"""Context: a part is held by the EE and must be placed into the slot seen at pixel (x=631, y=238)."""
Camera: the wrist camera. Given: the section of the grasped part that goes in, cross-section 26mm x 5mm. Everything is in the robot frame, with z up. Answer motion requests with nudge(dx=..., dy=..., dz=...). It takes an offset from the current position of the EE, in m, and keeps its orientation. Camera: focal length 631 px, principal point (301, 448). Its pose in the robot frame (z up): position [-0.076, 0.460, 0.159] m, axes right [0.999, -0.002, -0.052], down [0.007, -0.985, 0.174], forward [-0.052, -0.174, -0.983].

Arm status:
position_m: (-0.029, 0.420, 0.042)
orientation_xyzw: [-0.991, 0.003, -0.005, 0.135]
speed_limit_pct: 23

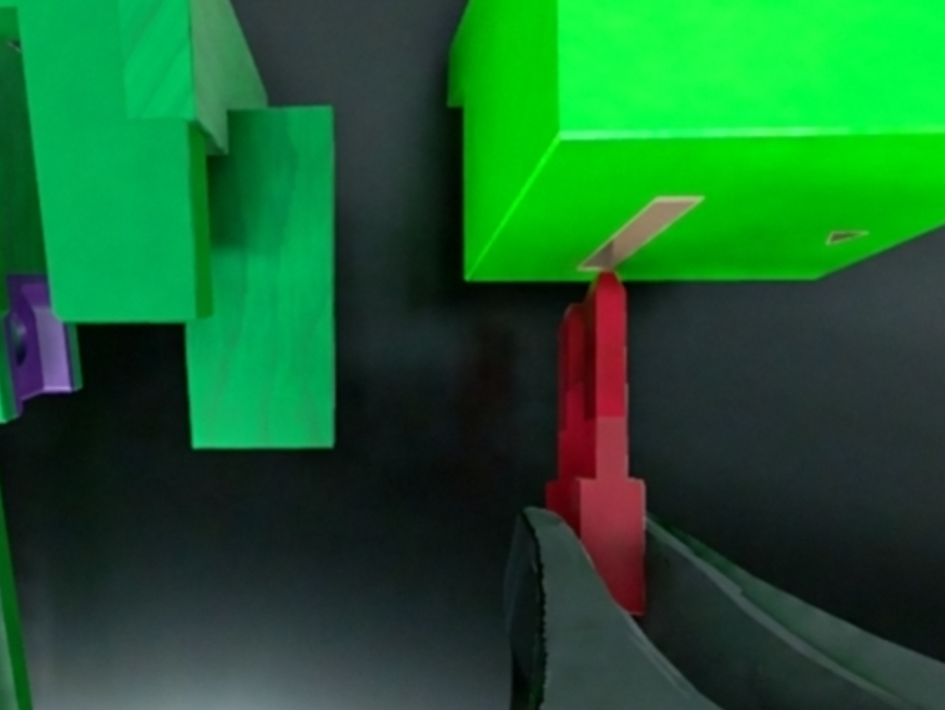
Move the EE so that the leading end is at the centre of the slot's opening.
nudge(dx=0.000, dy=0.007, dz=0.017)
